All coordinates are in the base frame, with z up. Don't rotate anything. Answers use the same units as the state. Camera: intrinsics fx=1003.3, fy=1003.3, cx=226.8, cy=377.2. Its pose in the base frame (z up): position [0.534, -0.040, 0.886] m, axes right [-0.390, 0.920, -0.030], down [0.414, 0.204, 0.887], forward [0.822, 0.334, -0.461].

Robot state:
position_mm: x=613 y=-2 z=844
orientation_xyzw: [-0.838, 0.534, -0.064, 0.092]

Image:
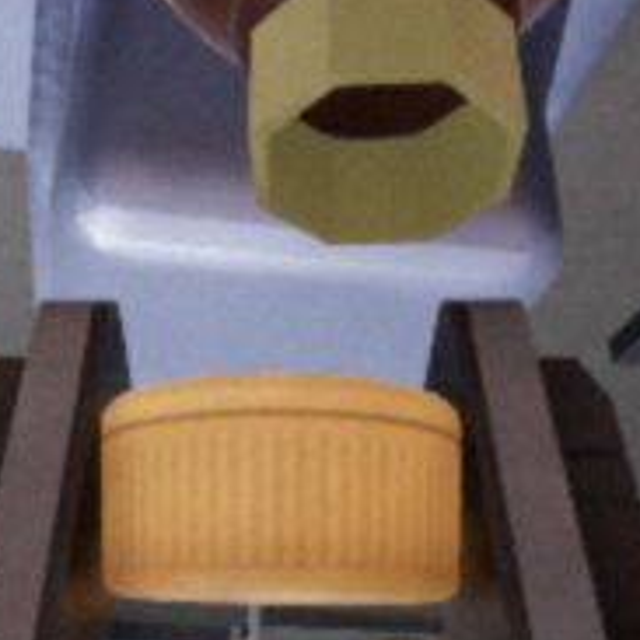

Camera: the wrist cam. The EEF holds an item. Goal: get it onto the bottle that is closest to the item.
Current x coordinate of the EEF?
613 mm

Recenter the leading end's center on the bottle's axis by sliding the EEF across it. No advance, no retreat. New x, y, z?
x=602 y=3 z=844
